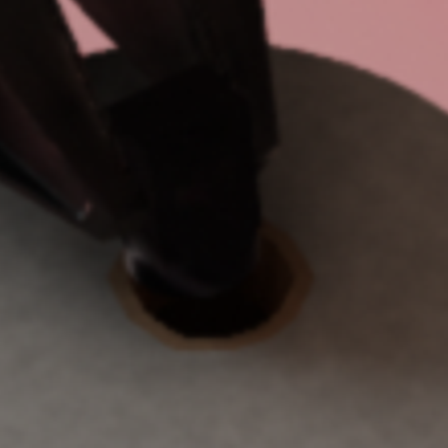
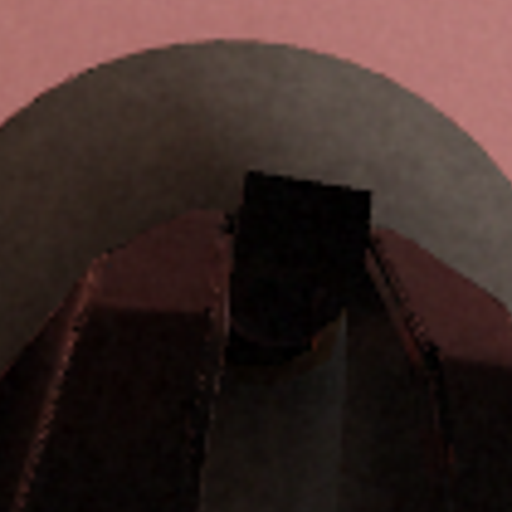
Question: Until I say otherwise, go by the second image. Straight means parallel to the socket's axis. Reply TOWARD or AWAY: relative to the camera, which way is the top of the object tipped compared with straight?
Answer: TOWARD
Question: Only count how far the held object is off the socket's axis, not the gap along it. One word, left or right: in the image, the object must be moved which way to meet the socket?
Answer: left
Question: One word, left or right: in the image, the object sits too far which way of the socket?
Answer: right
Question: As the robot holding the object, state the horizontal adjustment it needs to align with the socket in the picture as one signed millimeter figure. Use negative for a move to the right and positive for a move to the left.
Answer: +2 mm
